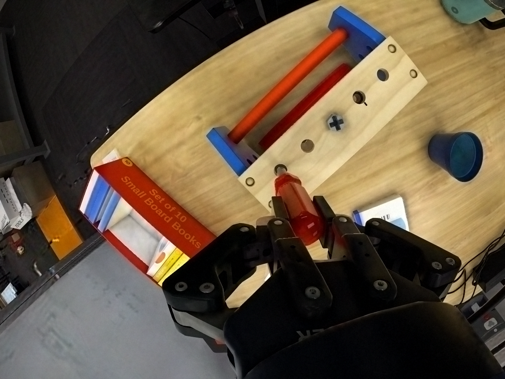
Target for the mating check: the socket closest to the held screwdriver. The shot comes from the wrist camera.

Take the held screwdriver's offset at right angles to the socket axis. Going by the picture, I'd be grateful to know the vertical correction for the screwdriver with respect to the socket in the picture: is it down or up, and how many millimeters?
Down, 2.7 mm
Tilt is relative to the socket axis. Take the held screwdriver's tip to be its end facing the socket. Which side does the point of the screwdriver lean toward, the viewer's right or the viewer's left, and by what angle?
The viewer's left, 9.8°
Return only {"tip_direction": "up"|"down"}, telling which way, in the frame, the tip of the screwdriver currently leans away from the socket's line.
{"tip_direction": "up"}
